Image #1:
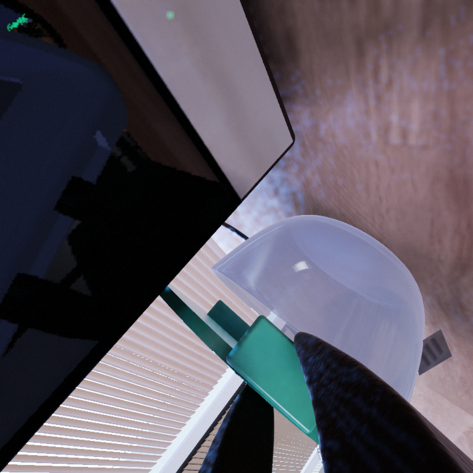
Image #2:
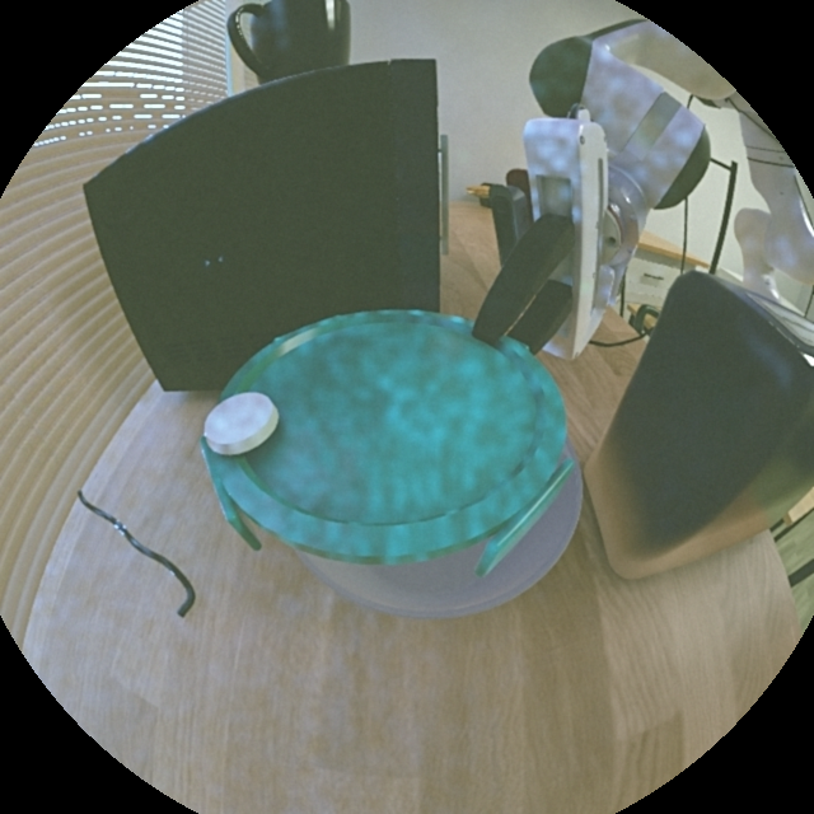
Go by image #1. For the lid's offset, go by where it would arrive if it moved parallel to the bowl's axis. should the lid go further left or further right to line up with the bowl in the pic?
further right
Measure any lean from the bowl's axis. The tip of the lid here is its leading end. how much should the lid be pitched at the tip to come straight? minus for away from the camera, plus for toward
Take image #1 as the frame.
+3.1°
